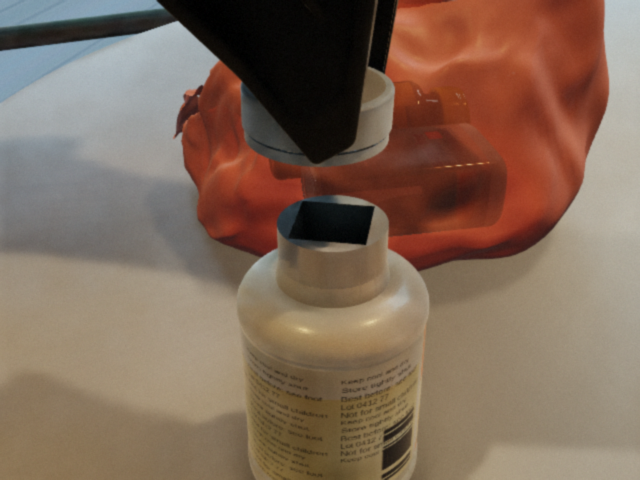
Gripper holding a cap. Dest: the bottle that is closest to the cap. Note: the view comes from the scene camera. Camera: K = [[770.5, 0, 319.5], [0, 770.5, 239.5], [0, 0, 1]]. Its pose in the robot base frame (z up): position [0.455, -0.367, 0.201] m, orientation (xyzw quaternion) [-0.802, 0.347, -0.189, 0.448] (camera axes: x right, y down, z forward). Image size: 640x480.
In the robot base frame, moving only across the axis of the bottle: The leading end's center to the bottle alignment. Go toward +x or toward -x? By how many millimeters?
0.4 mm -x
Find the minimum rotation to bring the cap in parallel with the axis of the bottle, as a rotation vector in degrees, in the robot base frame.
[-1, -1, 0]
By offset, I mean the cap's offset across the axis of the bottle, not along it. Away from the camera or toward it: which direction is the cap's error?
Away from the camera.
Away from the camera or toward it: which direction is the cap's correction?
Toward the camera.
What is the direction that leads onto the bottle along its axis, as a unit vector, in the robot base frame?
[0.00, 0.00, -1.00]
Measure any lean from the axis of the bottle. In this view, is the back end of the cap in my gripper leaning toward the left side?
No
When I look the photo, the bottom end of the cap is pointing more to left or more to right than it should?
left
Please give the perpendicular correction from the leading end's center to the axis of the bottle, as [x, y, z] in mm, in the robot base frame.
[-0.4, -6.2, 0.0]
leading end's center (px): (316, 134)
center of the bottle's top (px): (332, 221)
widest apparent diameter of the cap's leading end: 144 px
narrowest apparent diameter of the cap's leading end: 60 px
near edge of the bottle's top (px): (333, 252)
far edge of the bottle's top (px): (332, 194)
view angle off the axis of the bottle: 60 degrees
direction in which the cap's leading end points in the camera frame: [-0.02, 0.85, 0.53]
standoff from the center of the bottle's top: 24.1 mm
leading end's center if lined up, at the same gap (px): (332, 141)
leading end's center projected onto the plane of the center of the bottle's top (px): (317, 213)
